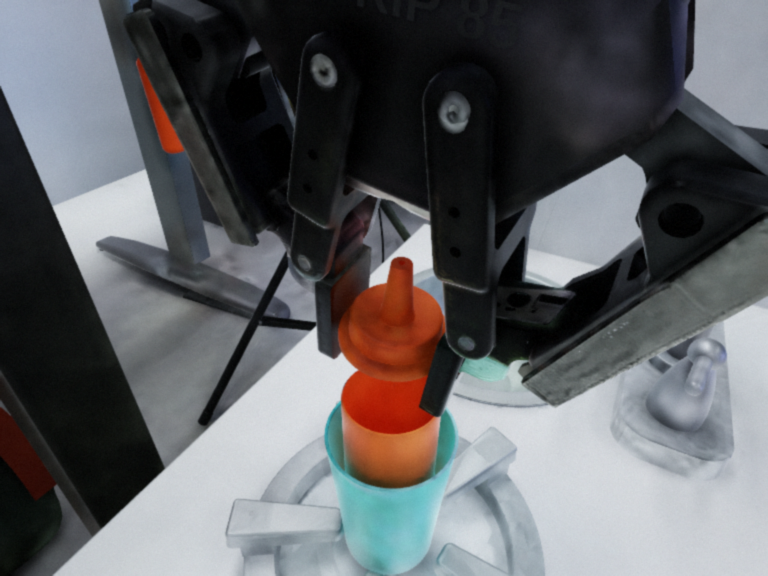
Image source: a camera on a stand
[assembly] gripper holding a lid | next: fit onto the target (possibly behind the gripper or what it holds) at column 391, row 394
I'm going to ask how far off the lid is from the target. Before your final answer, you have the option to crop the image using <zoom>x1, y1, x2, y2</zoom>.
<zoom>210, 190, 550, 530</zoom>
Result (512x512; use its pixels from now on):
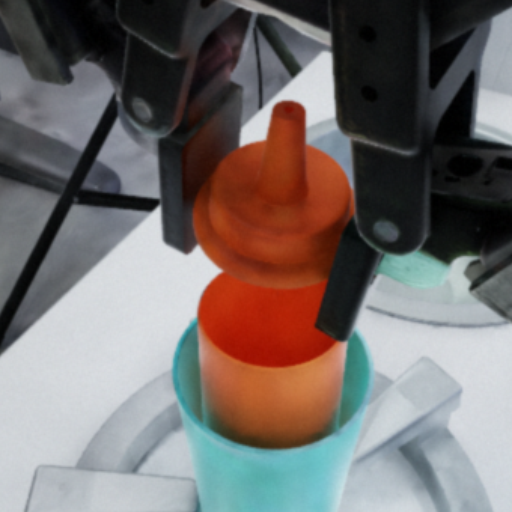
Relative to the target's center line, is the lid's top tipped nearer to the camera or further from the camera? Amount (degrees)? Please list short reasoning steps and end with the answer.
Leading end at (278, 220)
30 mm back along its center line: (289, 109)
If it were straight, that would be at (282, 97)
The difference has a component of 10.9 px nearer to the camera
At about 2.79 px/mm, that's 10.9 / 2.79 = 3.9 mm
Its top leans asin(3.9 / 30) = 7° that way, so its leading end points further from the camera
=> nearer, 7°
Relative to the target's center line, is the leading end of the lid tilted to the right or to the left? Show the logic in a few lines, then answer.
Leading end at (278, 220)
30 mm back along its center line: (289, 109)
If it were straight, that would be at (282, 97)
The difference has a component of 6.8 px to the right
At about 5.43 px/mm, that's 6.8 / 5.43 = 1.3 mm
Its top leans asin(1.3 / 30) = 2° that way, so its leading end points to the left
=> left
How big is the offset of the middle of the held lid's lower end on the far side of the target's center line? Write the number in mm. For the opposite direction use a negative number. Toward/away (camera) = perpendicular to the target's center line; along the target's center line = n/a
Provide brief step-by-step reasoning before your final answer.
Leading end at (278, 220), target at (273, 307)
Gap along the axis ≈ 26.0 mm
Pushed straight on, it lands at (274, 306)
Its miss has a component of 1.0 px further from the camera
Scale that way ≈ 3.25 px/mm
Offset = 1.0 / 3.25 = 0.3 mm
=> 0.3
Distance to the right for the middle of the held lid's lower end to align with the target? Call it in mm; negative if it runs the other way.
-0.3
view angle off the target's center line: 43°
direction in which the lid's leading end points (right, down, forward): [-0.05, 0.74, 0.67]
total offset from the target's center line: 0.4 mm
